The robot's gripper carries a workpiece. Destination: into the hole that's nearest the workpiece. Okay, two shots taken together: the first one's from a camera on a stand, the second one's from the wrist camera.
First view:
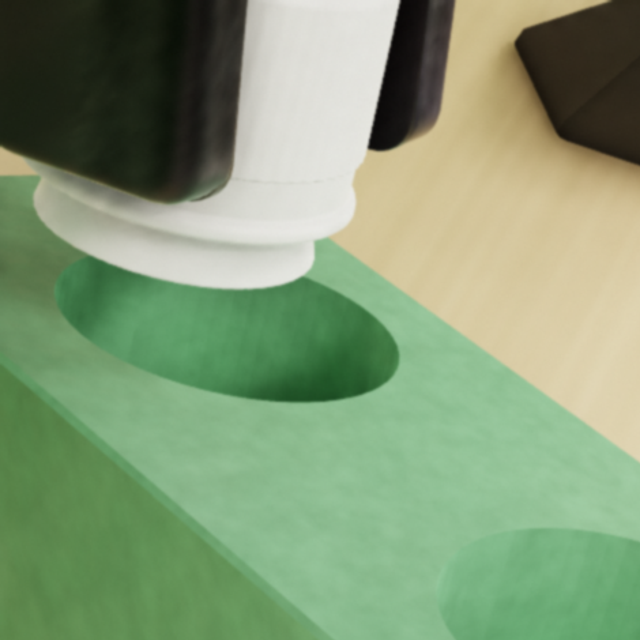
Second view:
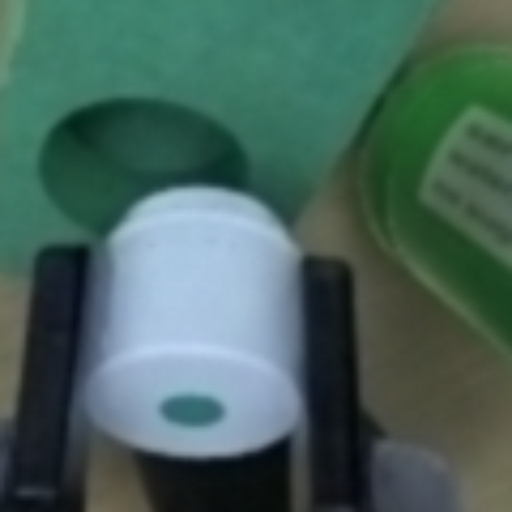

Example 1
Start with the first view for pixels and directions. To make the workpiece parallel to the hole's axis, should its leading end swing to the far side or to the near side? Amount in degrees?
0 degrees

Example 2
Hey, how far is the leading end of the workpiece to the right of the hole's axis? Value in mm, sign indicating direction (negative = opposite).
-6.7

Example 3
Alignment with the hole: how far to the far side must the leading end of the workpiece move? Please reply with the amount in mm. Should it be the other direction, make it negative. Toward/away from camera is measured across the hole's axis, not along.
7.2

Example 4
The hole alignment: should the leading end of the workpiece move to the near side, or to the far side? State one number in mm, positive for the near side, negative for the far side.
-7.2
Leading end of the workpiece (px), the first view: [176, 228]
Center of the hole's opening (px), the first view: [232, 321]
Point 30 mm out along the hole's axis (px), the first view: [293, 38]
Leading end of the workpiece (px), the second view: [202, 243]
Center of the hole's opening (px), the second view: [144, 177]
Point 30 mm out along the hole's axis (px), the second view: [125, 337]
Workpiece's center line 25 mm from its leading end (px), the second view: [193, 387]
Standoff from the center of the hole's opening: 11.3 mm
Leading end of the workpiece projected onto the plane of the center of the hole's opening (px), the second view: [205, 188]
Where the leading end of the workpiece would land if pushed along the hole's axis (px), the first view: [155, 335]

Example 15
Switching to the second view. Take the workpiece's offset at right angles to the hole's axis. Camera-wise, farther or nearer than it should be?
Farther

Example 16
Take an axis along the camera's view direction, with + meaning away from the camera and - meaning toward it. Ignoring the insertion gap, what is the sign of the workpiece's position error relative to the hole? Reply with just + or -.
+
